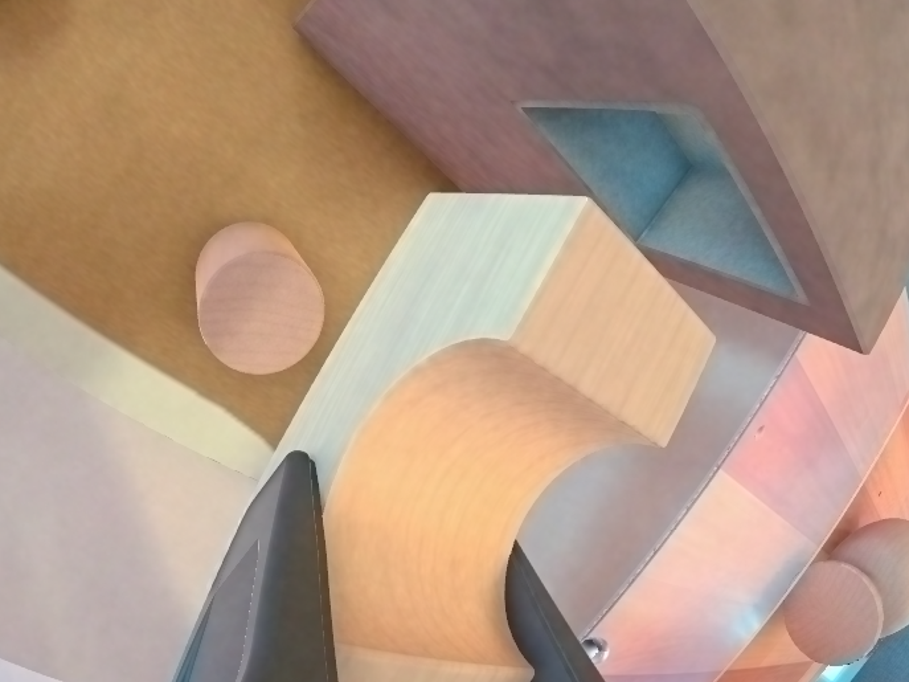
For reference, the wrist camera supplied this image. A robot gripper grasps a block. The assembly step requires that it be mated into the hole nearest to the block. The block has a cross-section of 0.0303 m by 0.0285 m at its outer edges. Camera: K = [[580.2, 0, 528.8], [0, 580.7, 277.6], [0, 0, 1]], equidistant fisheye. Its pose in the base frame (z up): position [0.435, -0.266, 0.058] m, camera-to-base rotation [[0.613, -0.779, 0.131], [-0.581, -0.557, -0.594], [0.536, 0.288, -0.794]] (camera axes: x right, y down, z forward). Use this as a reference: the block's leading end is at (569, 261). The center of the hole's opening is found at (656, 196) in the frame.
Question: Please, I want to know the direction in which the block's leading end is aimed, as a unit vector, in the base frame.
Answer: [0.98, 0.05, -0.18]
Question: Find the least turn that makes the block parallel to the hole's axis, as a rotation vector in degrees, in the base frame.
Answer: [0, -10, -3]
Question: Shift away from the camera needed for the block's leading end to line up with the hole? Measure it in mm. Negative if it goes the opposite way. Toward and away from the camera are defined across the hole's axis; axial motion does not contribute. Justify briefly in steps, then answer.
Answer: Leading end at (569, 261), hole at (656, 196)
Gap along the axis ≈ 14.6 mm
Pushed straight in, it lands at (637, 173)
Its miss has a component of 5.6 px nearer to the camera
Scale that way ≈ 2.82 px/mm
Offset = 5.6 / 2.82 = 2.0 mm
So: 2.0
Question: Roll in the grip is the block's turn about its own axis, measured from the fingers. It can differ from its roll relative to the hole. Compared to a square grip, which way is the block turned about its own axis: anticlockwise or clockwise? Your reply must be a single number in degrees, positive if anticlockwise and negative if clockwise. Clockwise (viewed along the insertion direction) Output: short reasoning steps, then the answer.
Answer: Across its leading end, its midline runs from (493, 191) to (628, 316)
Square in the fingers, that would run from (488, 191) to (634, 317)
So it's rolled about 5° clockwise
So: -5
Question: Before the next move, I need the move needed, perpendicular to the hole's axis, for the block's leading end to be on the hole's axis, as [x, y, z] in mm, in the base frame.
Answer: [0.0, -4.2, 1.0]
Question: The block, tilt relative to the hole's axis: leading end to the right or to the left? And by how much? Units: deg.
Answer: left, 9°
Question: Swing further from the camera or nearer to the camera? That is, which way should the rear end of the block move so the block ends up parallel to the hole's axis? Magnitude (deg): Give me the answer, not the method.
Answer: further, 6°
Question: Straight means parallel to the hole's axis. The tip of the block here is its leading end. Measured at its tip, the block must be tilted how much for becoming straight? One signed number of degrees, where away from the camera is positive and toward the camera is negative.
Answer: -6°
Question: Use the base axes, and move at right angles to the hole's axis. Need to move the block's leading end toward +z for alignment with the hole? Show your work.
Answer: Move to the right ≈ 3.8 mm, along [0.00, -0.76, 0.65]
Move further from the camera ≈ 2.0 mm, along [0.00, -0.65, -0.76]
z: 3.8 × 0.65 + 2.0 × -0.76 = 0.9 mm
So: yes
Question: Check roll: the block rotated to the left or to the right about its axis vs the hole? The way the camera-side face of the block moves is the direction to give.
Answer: right
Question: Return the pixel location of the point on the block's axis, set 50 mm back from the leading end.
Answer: (370, 614)
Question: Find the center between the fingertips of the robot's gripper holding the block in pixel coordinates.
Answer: (393, 529)
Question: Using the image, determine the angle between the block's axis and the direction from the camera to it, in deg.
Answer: 73°
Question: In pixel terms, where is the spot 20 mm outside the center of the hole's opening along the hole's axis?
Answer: (566, 315)
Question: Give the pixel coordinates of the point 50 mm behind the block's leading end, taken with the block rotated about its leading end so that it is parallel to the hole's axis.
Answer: (328, 566)
